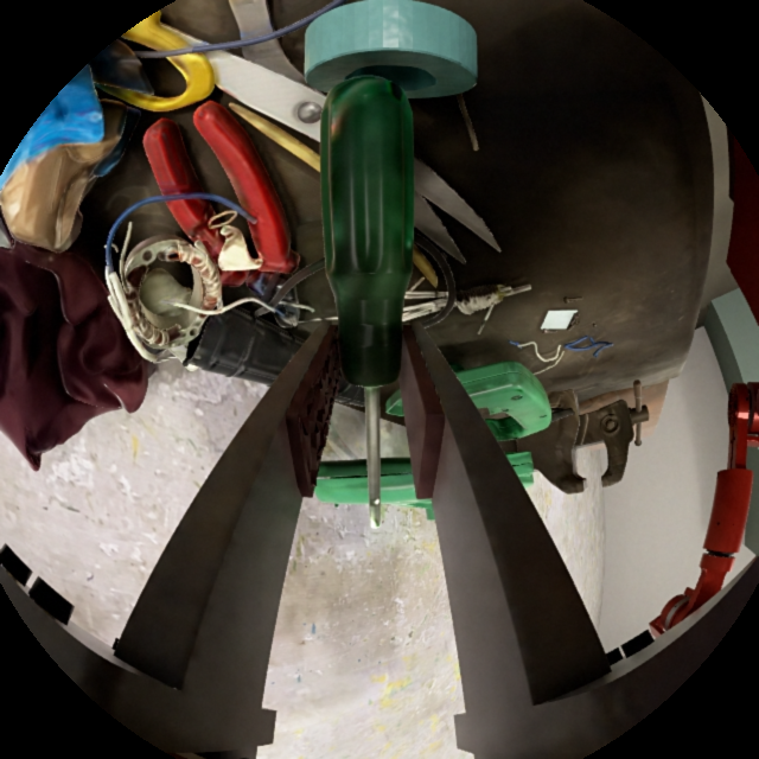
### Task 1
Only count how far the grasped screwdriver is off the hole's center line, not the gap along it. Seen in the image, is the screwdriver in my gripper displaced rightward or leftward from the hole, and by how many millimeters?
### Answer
Leftward, 7.7 mm
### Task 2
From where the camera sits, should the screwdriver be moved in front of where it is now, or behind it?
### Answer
behind
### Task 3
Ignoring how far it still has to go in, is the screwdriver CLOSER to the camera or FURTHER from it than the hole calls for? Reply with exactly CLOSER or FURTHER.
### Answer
CLOSER
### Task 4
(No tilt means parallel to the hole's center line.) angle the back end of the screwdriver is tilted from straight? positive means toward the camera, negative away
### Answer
+16.6°
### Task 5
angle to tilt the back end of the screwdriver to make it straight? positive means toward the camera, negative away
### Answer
-16.6°
